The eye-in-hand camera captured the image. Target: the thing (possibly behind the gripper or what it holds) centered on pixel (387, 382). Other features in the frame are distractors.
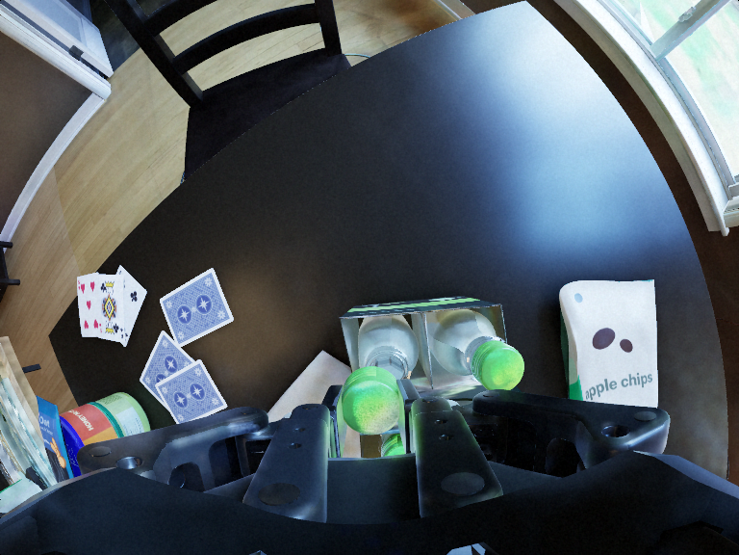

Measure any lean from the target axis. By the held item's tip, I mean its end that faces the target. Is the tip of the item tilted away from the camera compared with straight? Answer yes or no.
no

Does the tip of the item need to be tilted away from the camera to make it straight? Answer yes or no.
yes

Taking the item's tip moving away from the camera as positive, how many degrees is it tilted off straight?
-3°

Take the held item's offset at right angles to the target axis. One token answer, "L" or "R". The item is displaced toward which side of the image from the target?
L
